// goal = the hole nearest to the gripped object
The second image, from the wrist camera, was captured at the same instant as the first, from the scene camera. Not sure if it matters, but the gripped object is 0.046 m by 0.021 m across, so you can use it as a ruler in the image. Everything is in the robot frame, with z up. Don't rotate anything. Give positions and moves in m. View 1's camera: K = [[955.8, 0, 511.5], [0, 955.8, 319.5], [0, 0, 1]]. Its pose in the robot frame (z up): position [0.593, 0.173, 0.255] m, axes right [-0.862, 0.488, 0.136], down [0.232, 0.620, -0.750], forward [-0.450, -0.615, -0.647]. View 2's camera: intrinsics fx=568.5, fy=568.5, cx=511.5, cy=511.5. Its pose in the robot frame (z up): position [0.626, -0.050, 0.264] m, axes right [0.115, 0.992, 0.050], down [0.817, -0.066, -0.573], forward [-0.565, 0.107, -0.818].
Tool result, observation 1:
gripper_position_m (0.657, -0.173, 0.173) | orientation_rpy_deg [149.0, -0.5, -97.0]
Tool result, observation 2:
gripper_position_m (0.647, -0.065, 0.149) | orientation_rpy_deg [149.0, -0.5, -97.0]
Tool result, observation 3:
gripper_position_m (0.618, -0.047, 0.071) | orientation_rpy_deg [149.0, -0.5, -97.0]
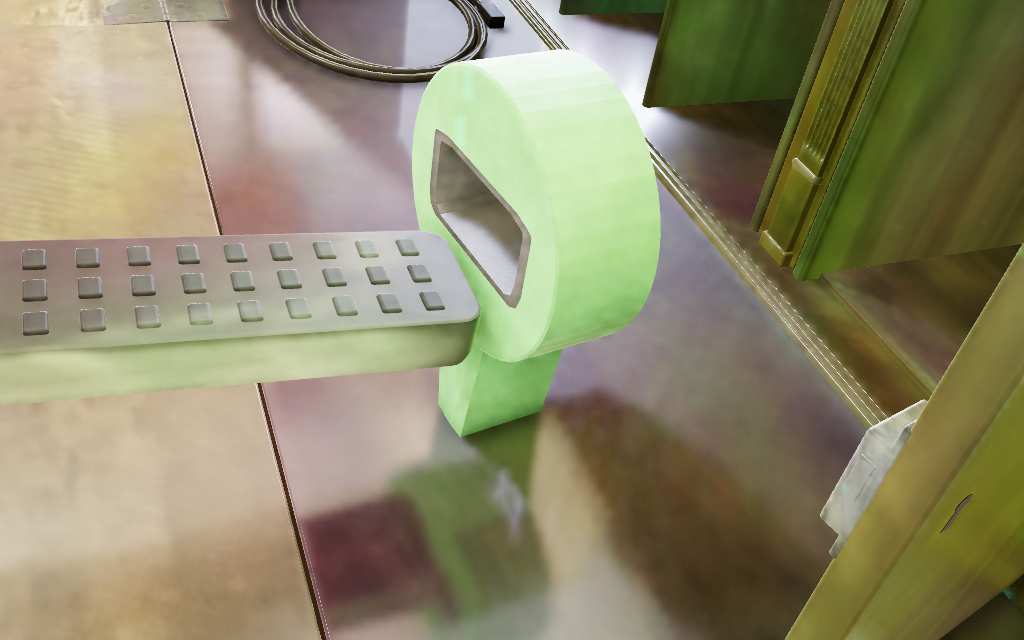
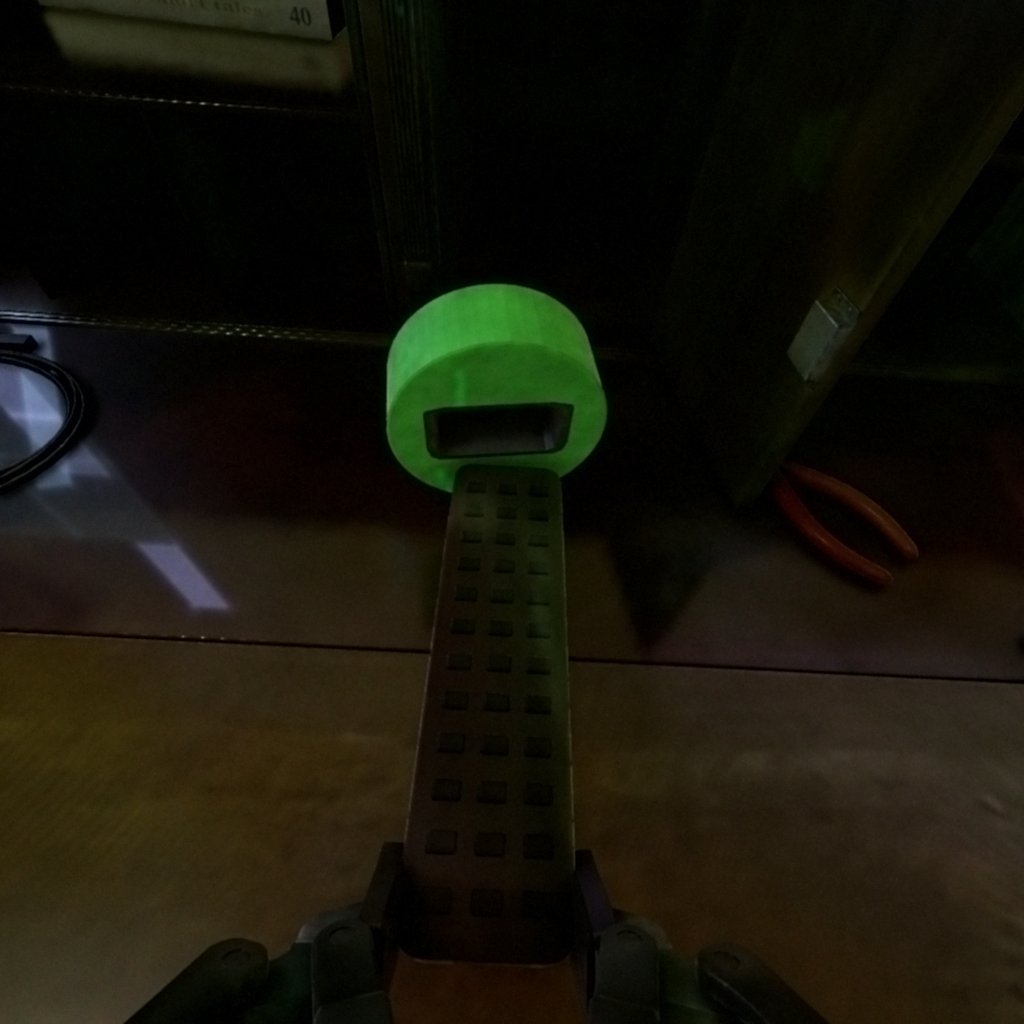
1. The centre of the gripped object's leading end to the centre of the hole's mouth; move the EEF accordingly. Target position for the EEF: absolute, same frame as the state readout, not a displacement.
(0.613, -0.051, 0.097)

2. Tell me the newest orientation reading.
[149.0, -0.5, -97.0]

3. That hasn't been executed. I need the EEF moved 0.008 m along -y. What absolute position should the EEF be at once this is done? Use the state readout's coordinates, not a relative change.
(0.618, -0.055, 0.071)
